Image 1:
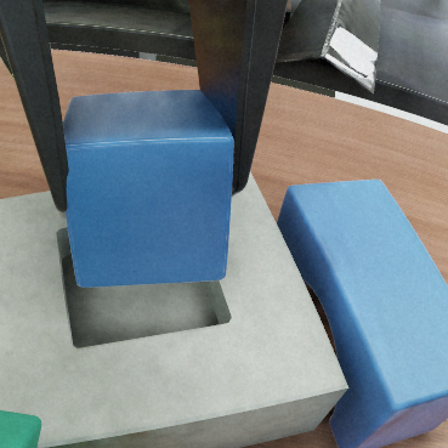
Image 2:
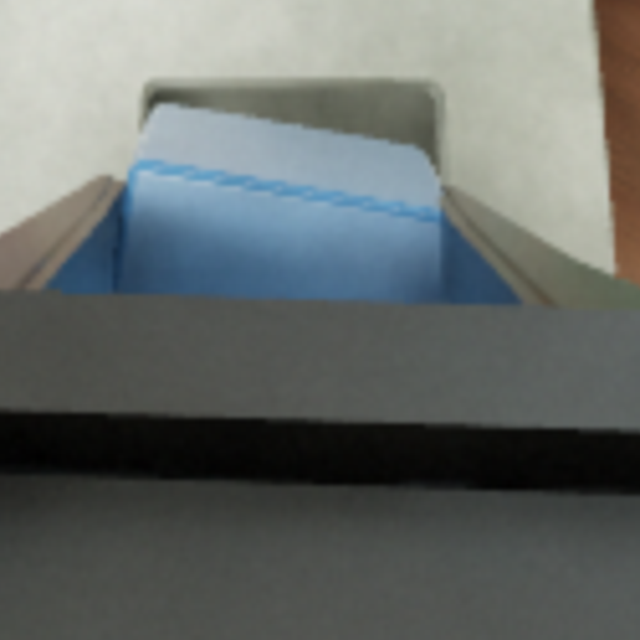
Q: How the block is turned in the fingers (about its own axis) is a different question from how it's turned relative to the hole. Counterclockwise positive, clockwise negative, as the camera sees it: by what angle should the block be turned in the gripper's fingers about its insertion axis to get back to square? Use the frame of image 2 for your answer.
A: 8°
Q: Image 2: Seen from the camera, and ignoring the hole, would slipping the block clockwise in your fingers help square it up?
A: No
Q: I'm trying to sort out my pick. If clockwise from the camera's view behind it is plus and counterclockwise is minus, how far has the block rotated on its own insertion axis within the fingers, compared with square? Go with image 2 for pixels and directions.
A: 8°
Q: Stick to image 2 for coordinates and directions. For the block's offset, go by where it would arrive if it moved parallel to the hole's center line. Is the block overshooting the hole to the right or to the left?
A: left
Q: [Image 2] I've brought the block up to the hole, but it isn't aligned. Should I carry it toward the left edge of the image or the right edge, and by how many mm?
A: The right edge, 3 mm
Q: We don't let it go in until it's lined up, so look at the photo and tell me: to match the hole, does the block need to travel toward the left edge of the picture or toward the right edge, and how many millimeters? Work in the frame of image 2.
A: Toward the right edge, 3 mm
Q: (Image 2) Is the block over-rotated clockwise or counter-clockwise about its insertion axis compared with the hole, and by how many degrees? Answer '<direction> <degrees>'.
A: clockwise 9
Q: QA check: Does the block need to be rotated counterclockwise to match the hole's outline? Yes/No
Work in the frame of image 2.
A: Yes
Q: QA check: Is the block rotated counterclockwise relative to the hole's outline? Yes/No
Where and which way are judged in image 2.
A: No
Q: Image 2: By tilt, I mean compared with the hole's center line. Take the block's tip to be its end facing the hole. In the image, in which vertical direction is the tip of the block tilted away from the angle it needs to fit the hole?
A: Up
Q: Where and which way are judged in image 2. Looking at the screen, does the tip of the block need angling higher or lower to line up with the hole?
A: Lower
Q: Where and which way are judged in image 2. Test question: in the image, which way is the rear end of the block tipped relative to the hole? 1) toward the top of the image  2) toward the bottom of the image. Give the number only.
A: 2
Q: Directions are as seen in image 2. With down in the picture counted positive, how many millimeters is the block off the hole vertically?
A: 3 mm
